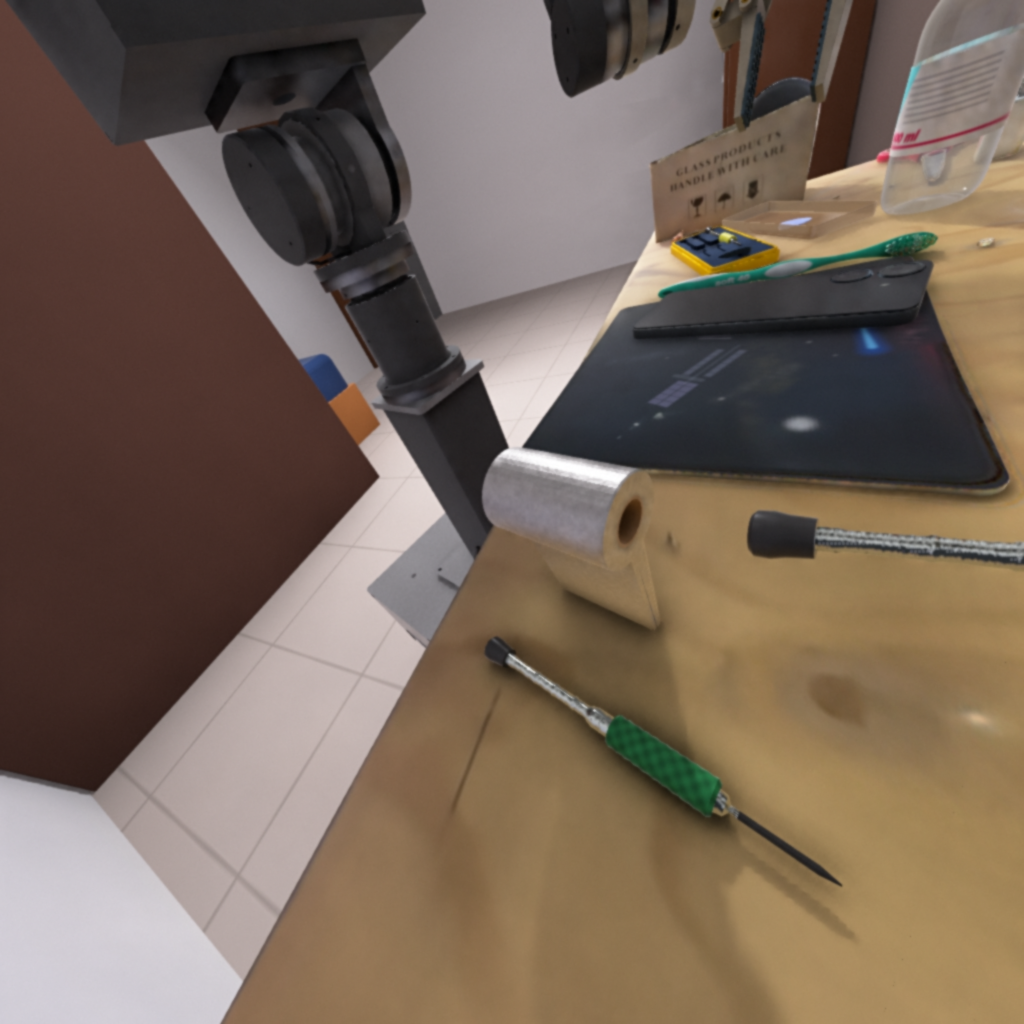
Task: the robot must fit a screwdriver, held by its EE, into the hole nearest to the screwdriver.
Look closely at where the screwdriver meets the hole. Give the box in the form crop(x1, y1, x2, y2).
crop(474, 240, 1024, 790)
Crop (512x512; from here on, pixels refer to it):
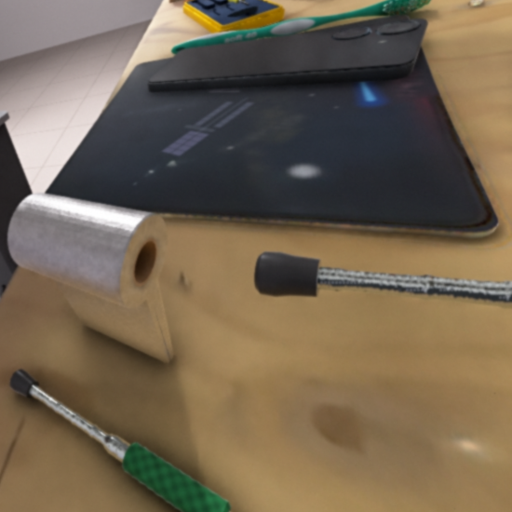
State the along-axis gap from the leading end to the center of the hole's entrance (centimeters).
2.7
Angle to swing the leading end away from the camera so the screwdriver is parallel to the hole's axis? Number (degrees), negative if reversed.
-4
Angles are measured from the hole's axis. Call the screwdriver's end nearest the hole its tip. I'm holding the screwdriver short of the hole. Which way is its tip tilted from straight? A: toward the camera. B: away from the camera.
B
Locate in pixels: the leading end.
(258, 272)
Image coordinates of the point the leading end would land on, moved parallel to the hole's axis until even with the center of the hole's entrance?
(141, 243)
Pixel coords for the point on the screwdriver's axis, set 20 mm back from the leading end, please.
(392, 284)
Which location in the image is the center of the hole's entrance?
(145, 262)
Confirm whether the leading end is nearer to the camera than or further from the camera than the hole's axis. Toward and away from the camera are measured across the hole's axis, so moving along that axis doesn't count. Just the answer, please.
nearer
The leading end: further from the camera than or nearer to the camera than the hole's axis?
nearer
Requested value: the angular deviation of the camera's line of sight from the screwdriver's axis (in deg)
79
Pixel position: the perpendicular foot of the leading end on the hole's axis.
(256, 294)
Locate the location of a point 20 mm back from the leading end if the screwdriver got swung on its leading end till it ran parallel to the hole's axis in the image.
(387, 304)
